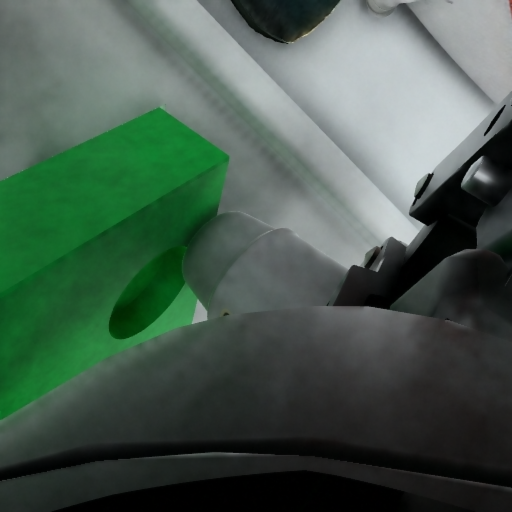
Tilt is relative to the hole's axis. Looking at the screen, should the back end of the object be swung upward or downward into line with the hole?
upward
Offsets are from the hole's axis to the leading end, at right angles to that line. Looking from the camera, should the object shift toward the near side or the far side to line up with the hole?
Near side
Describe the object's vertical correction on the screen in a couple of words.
Move it down
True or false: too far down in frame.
False
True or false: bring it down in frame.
True
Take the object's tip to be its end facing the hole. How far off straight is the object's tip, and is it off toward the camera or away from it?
5°, away from the camera
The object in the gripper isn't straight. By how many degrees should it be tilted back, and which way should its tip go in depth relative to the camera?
5°, tip toward the camera
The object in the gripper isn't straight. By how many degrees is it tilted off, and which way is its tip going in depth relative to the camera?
5°, tip away from the camera
